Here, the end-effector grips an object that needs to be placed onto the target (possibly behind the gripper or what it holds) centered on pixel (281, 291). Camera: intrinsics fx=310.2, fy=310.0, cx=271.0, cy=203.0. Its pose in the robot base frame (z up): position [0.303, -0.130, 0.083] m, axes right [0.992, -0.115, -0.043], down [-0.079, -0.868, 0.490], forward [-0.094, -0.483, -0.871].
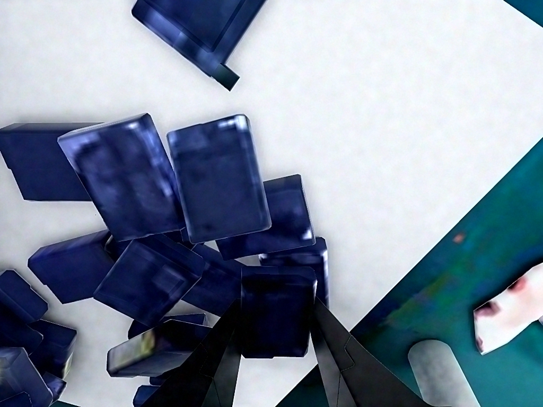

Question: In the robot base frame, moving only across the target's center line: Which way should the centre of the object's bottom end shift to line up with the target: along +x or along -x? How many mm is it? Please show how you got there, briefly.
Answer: Move right ≈ 3.3 mm, along [0.99, -0.13, 0.00]
Move to the far side ≈ -1.9 mm, along [-0.13, -0.99, 0.00]
x: 3.3 × 0.99 + -1.9 × -0.13 = 3.5 mm
So: 3.5 mm +x

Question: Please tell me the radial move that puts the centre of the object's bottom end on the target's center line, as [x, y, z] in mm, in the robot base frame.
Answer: [3.5, 1.5, 0.0]

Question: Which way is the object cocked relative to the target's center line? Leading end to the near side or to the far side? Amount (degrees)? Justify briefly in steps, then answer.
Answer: Leading end at (274, 303)
10 mm back along its center line: (275, 318)
If it were straight, that would be at (273, 319)
The difference has a component of 1.3 px to the near side
At about 1.46 px/mm, that's 1.3 / 1.46 = 0.9 mm
Its back end leans asin(0.9 / 10) = 5° that way, so its leading end points to the far side
So: 5 degrees to the far side

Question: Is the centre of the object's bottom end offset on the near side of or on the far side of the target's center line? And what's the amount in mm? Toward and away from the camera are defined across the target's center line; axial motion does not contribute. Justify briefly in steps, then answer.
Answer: Leading end at (274, 303), target at (281, 291)
Gap along the axis ≈ 6.3 mm
Pushed straight on, it lands at (274, 293)
Its miss has a component of 2.7 px to the far side
Scale that way ≈ 1.41 px/mm
Offset = 2.7 / 1.41 = 1.9 mm
So: 1.9 mm to the far side

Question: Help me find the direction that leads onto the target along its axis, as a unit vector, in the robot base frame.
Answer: [0.00, 0.00, -1.00]

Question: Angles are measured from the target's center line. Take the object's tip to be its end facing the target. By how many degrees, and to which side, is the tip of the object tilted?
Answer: 5° to the left

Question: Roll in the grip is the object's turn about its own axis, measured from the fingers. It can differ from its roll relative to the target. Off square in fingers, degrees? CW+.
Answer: +6°

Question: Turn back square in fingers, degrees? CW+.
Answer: -6°

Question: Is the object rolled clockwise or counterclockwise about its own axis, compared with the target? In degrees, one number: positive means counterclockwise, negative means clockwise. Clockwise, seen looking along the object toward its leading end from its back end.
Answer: -9

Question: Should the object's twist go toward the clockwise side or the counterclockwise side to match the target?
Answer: counterclockwise

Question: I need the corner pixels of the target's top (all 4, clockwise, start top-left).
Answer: (261, 257), (292, 255), (299, 321), (271, 322)

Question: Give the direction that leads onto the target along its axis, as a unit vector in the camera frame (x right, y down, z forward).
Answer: [0.04, -0.49, 0.87]

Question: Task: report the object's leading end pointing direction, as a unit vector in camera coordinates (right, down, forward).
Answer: [-0.05, -0.41, 0.91]
